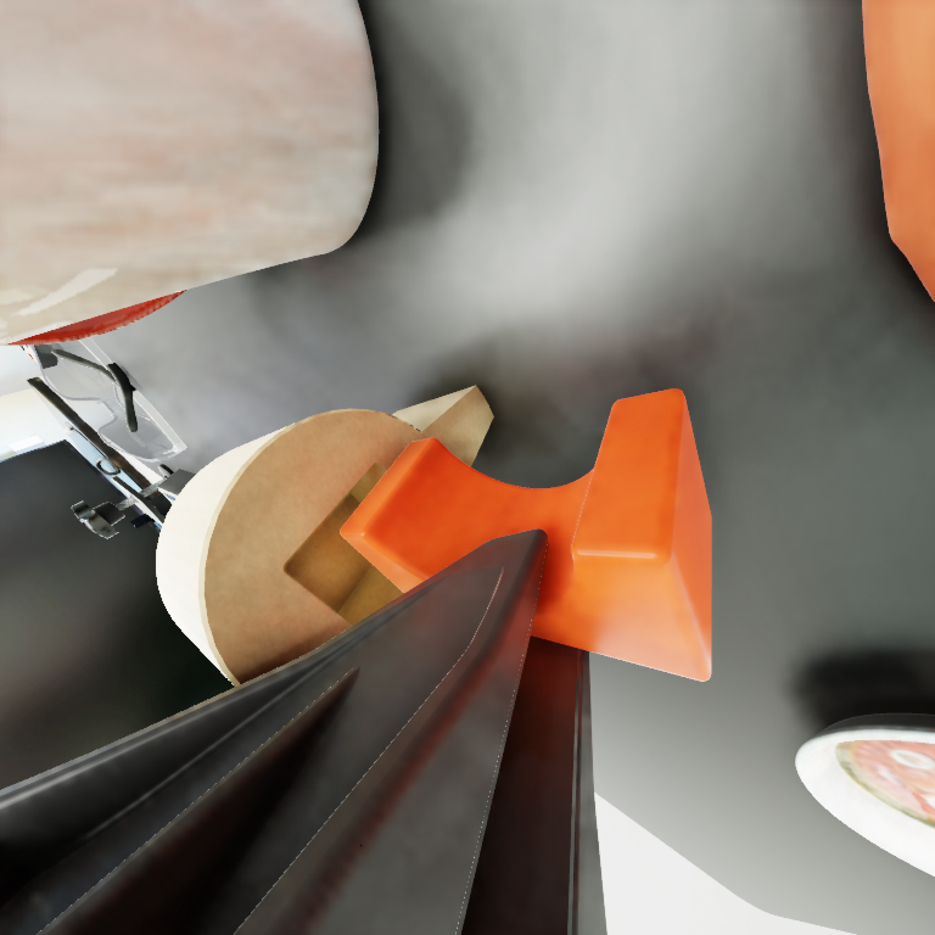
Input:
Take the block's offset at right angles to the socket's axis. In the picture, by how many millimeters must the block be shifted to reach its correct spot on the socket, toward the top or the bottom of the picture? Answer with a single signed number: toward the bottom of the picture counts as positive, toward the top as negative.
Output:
+7 mm

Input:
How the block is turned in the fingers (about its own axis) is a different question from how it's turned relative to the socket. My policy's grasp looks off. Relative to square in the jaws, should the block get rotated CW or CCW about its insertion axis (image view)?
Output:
CW

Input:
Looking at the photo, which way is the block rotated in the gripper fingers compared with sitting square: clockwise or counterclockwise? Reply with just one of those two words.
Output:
counterclockwise

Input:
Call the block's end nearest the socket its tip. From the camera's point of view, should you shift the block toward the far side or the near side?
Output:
The near side

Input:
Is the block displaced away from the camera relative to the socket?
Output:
Yes
